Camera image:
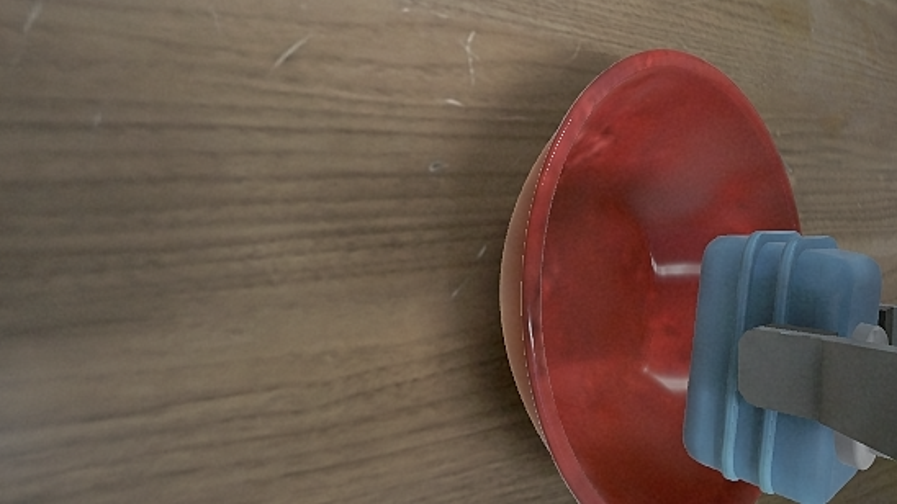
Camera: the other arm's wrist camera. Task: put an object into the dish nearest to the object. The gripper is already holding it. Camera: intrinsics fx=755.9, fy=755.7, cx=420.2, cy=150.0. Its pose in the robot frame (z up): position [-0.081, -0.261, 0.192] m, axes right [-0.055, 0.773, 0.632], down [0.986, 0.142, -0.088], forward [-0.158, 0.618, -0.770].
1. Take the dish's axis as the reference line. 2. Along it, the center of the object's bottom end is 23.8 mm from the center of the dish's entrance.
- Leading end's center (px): [717, 338]
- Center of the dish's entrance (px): [697, 291]
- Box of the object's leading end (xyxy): [676, 236, 752, 456]
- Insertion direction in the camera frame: [-0.63, 0.09, 0.77]
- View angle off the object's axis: 71°
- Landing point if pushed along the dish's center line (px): [645, 330]
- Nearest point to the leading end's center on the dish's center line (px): [766, 295]

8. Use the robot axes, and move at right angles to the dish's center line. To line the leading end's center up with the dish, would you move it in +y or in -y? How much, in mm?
29.4 mm +y

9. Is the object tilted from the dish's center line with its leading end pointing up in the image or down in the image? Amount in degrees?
8° up

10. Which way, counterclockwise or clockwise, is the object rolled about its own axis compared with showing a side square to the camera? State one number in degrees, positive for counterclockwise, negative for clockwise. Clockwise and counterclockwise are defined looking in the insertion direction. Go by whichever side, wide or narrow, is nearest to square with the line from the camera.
11

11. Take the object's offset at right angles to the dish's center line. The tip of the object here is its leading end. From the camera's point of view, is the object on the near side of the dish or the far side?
The near side.

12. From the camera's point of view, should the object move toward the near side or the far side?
Toward the far side.

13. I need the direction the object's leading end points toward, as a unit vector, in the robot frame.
[-0.15, -0.17, -0.97]

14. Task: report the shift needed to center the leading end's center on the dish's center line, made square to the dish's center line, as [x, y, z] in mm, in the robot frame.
[-12.9, 29.4, 0.0]

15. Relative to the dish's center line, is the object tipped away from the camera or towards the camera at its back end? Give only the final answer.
Away

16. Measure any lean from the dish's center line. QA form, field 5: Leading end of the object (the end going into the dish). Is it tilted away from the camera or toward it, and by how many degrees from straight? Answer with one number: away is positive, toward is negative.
-10°
